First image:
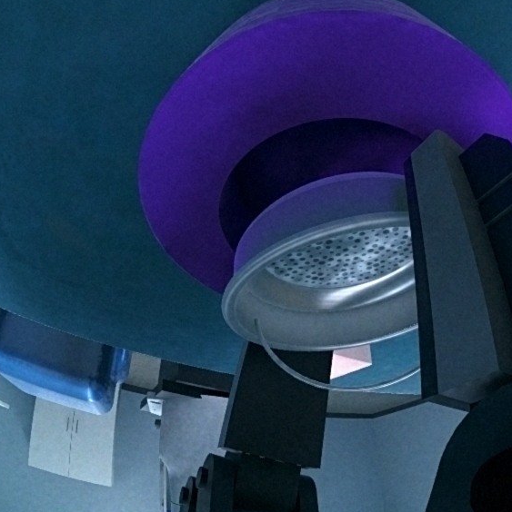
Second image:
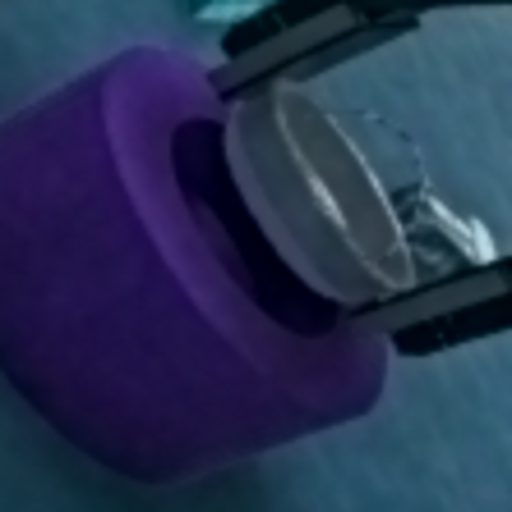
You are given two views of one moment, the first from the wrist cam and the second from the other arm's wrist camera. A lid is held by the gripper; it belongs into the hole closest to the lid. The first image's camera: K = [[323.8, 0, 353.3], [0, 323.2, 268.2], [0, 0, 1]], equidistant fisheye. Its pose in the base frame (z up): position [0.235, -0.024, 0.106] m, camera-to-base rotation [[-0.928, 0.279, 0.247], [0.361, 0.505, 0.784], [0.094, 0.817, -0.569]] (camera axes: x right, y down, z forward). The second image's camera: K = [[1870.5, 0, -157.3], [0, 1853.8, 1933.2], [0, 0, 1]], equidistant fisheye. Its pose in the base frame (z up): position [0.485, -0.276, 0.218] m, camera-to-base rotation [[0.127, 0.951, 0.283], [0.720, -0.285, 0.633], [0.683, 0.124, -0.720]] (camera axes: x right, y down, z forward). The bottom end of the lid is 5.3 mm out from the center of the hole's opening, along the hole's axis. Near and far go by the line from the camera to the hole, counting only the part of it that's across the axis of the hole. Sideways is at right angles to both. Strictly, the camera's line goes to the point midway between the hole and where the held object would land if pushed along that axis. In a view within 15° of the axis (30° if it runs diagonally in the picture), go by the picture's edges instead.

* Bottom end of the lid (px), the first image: [348, 242]
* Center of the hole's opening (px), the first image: [340, 225]
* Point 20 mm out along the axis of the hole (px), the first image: [348, 305]
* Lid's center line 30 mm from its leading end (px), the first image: [380, 383]
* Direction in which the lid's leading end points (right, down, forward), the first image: [-0.19, -0.85, 0.50]
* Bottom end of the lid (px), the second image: [280, 211]
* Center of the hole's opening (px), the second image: [259, 225]
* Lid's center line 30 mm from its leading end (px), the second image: [418, 158]
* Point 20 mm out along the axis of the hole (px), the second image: [345, 190]
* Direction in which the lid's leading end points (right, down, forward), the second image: [-0.75, -0.03, 0.66]
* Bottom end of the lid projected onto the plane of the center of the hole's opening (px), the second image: [258, 221]
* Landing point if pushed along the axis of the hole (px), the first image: [346, 224]
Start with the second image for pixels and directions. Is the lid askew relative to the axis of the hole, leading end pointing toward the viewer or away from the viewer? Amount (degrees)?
Toward, 7.2°
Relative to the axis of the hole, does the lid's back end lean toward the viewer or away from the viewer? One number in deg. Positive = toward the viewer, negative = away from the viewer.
-7.2
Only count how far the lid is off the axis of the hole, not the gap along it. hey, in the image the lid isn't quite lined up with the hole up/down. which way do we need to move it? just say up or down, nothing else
down
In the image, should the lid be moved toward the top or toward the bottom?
Bottom
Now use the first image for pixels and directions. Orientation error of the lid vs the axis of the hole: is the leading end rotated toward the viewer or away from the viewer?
Toward
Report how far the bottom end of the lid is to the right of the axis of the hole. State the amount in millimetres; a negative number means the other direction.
1.3
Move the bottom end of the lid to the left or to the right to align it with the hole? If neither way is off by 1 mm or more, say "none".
Left
